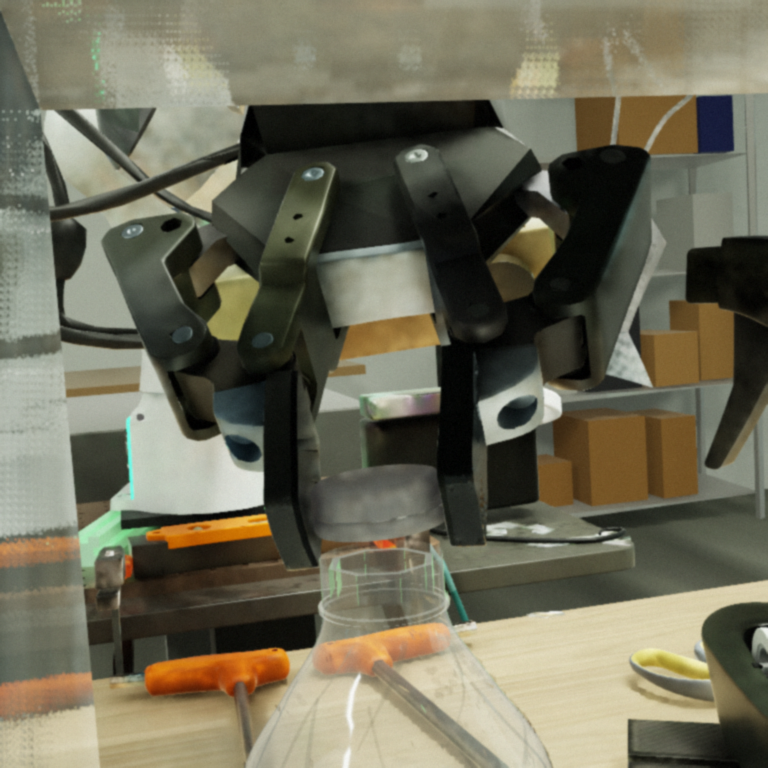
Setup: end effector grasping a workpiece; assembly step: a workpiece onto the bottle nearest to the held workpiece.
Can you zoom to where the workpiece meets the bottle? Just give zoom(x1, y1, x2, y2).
zoom(280, 430, 480, 630)
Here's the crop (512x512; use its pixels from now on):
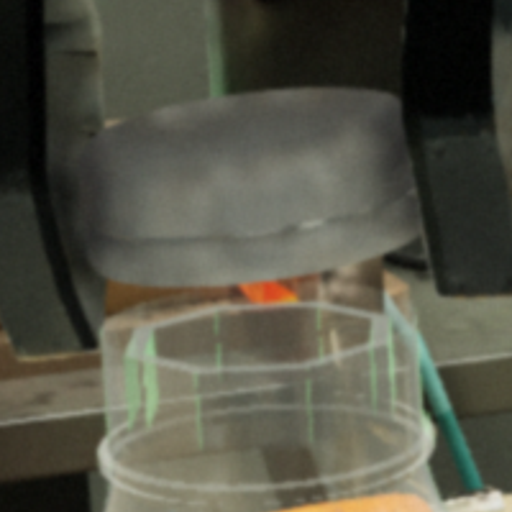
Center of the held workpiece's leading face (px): (260, 241)
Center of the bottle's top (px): (259, 335)
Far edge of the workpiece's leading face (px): (258, 205)
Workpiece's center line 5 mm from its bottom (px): (252, 177)
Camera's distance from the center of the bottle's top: 21.7 cm
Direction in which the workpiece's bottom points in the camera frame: [0.13, 0.99, 0.10]
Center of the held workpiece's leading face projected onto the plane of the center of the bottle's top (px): (266, 327)
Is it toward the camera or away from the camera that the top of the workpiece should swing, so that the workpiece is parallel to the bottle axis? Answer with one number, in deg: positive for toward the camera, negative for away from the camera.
0
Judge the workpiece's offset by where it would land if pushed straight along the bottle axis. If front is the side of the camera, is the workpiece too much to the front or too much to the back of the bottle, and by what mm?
Too much to the back, 2 mm.
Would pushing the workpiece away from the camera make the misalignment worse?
Yes
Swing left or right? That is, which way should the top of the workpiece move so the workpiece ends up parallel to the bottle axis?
Right
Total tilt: 4°
